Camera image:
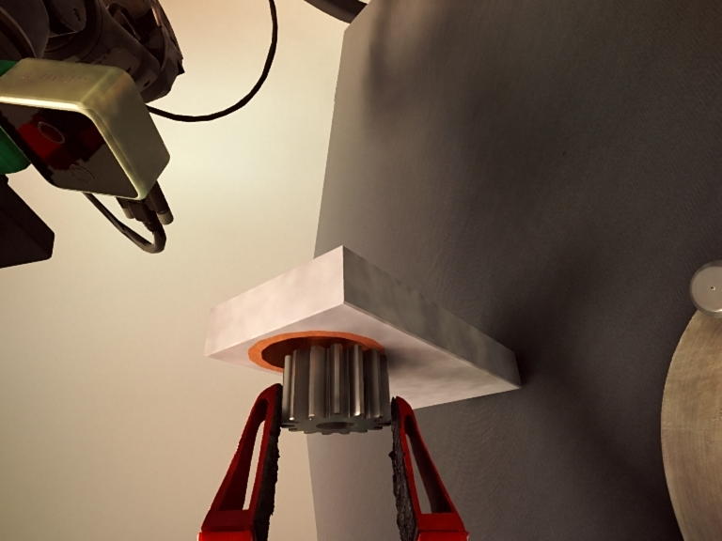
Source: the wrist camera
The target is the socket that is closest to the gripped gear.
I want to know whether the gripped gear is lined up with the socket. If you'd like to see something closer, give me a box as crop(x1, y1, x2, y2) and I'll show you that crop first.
crop(220, 250, 450, 480)
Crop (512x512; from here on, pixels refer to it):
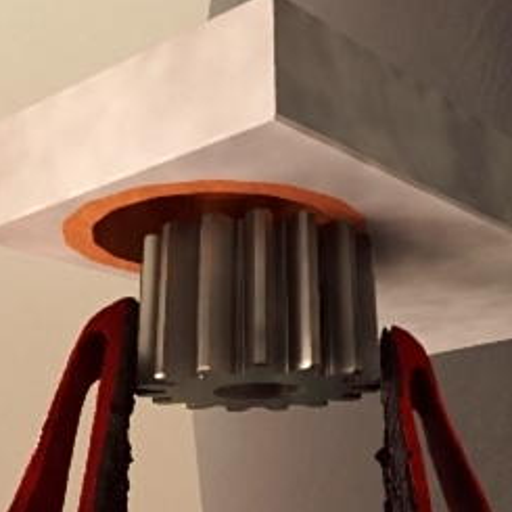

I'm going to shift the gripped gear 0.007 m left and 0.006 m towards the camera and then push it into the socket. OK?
Yes. It's already straight, so go ahead.
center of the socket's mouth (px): x=217, y=236
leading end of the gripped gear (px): x=258, y=247
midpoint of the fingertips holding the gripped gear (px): x=260, y=305
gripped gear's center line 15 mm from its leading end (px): x=258, y=330
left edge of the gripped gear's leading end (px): x=141, y=248
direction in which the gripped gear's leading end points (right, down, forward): [-0.03, -0.87, 0.50]
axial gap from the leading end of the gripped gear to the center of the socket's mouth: 0.000 m
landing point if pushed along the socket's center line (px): x=258, y=246
